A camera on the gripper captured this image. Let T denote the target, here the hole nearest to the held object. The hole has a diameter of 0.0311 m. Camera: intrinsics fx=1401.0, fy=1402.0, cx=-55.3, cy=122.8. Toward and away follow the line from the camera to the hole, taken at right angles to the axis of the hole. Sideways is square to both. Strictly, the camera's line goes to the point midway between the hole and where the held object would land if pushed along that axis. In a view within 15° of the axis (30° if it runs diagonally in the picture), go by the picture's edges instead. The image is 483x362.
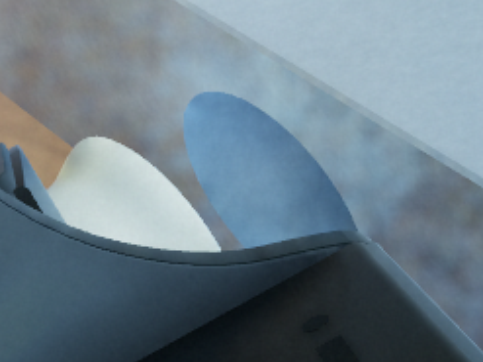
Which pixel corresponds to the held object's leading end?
x=155, y=237

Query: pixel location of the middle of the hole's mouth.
x=269, y=198

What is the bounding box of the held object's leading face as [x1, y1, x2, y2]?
[75, 135, 243, 337]

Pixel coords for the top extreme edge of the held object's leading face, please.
x=80, y=142

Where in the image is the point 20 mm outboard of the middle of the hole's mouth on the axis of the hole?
x=147, y=290

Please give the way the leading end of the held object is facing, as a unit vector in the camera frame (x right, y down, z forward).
[0.79, -0.54, 0.30]

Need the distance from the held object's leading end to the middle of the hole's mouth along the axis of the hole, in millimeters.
14.3

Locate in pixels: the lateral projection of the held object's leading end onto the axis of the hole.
x=183, y=263

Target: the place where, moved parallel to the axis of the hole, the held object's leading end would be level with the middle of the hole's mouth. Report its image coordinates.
x=240, y=174

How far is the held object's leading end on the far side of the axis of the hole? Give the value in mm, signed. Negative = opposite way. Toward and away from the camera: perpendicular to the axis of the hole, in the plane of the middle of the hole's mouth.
+2.3

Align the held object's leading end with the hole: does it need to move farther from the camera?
No

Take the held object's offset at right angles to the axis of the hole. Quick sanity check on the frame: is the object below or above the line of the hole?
Above

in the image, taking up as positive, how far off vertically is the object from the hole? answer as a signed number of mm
+4.5 mm

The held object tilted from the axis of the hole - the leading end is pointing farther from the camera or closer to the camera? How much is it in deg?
0.9 deg farther

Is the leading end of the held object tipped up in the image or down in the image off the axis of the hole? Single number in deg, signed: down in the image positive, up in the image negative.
-0.8

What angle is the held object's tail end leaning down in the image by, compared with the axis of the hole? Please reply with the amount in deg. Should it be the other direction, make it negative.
+0.8
